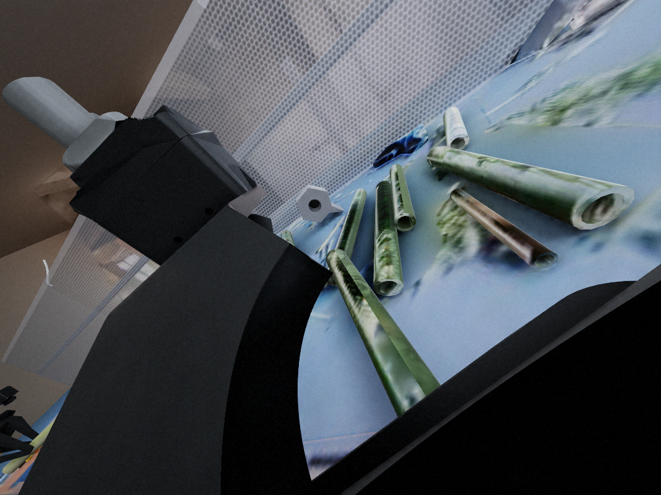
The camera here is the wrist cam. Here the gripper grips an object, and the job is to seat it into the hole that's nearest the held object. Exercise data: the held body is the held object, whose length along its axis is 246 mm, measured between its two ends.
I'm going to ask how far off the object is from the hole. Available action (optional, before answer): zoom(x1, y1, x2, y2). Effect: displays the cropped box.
zoom(240, 180, 400, 340)
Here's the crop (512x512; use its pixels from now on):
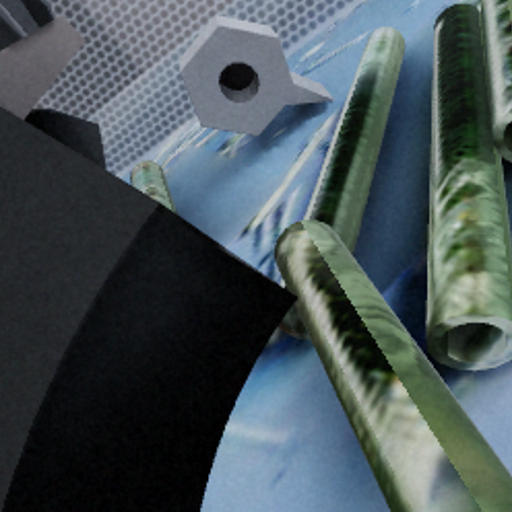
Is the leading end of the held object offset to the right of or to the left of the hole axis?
right
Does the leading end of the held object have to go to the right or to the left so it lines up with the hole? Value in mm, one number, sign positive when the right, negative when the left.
-8
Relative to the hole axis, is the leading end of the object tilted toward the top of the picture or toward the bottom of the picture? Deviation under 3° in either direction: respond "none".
none
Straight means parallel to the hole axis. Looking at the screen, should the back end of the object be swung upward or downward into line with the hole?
downward
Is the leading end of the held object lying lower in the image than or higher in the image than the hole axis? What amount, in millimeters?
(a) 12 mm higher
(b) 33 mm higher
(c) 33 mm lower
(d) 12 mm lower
d
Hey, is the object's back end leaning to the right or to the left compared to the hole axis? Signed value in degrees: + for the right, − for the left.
5
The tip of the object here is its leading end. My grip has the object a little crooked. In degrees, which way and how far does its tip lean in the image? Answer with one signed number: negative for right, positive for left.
5°
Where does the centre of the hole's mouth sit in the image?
(239, 82)
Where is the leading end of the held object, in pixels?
(307, 251)
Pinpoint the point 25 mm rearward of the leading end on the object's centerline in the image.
(326, 283)
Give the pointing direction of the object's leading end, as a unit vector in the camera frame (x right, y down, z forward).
[-0.22, -0.37, 0.90]
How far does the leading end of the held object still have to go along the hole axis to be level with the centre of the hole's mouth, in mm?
Unclear when looking along the axis: roughly 219 to 264 mm. A look from the side would help.
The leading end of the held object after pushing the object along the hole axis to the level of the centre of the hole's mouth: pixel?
(252, 99)
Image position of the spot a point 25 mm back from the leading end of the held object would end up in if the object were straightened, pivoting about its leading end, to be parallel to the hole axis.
(320, 285)
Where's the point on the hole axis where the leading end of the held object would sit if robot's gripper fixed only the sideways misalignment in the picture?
(284, 223)
